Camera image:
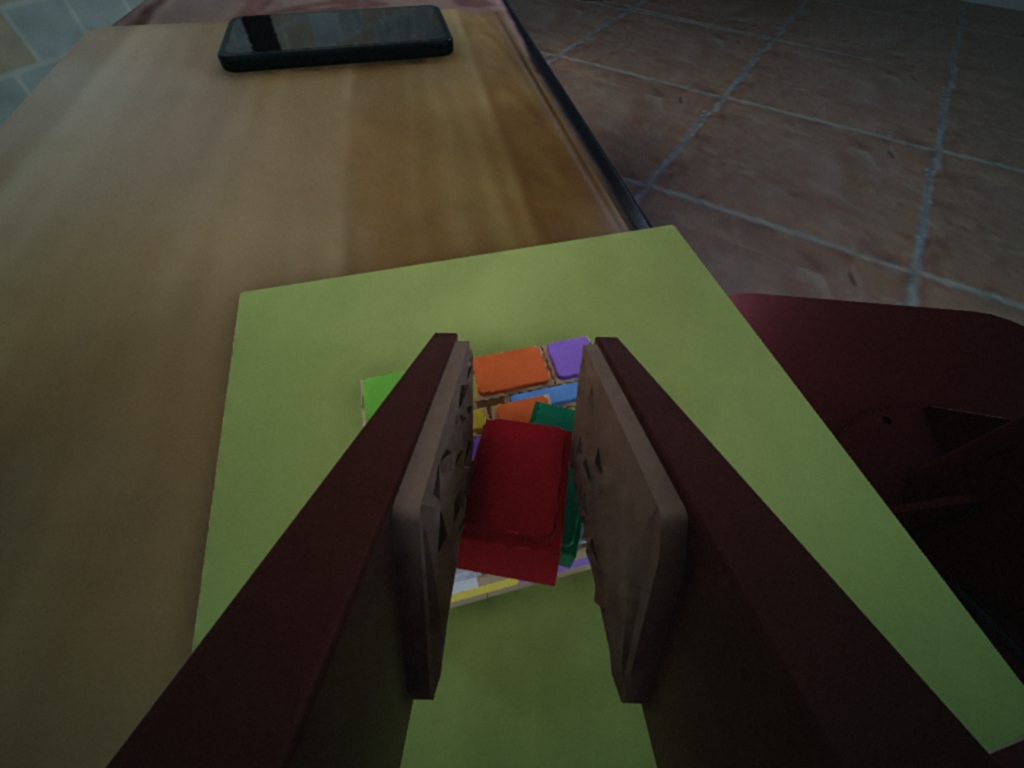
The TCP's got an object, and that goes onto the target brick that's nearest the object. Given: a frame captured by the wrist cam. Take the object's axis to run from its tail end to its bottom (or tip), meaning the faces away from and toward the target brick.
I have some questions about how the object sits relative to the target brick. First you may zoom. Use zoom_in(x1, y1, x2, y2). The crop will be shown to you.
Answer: zoom_in(210, 208, 770, 768)
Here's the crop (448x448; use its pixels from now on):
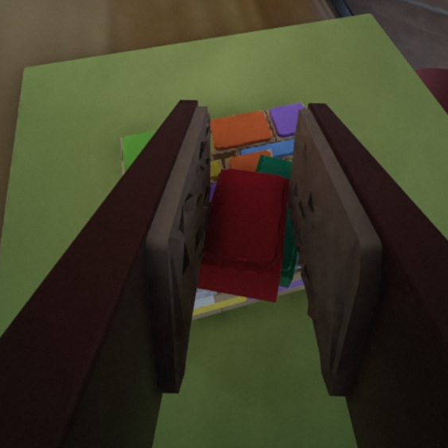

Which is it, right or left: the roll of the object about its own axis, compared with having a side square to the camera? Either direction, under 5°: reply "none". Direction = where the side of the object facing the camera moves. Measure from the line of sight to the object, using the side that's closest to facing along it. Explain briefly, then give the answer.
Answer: Across its bottom, its midline runs from (210, 236) to (281, 248)
Square to the camera, that would run from (209, 240) to (281, 244)
So it's rolled about 8° left
=> Left

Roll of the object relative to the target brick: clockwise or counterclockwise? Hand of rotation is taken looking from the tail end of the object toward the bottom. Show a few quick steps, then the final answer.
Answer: Across its bottom, its midline runs from (210, 236) to (281, 248)
Matched to the target brick, that would run from (211, 233) to (280, 251)
So it's rolled about 6° counterclockwise
=> Counterclockwise

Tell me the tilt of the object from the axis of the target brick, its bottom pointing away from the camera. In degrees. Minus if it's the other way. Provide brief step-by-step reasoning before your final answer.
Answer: If it were straight, the object would be seen about 18° from end-on
It's seen about 33° from end-on
Its tail end leans 33 - 18 = 15° farther from the camera, so its bottom points closer to the camera
=> -15

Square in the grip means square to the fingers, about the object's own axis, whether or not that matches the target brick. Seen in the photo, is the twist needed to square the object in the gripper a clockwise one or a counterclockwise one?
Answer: It's a counterclockwise twist.

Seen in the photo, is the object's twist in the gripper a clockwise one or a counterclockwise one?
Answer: It's a clockwise twist.

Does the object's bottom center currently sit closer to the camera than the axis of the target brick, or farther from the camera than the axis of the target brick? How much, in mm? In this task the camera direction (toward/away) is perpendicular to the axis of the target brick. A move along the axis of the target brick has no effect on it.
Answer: Closer, 13.4 mm

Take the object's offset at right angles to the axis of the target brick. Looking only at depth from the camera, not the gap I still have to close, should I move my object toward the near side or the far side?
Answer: Toward the far side.

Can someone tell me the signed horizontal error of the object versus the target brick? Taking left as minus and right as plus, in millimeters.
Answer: -5.7 mm

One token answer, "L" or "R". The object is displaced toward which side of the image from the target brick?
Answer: L
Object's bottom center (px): (245, 242)
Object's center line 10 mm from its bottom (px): (246, 214)
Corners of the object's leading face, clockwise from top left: (221, 196), (285, 205), (275, 302), (195, 288)
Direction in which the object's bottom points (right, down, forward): [-0.01, 0.76, 0.65]
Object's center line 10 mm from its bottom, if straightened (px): (246, 225)
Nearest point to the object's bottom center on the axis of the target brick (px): (278, 192)
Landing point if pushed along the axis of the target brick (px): (244, 254)
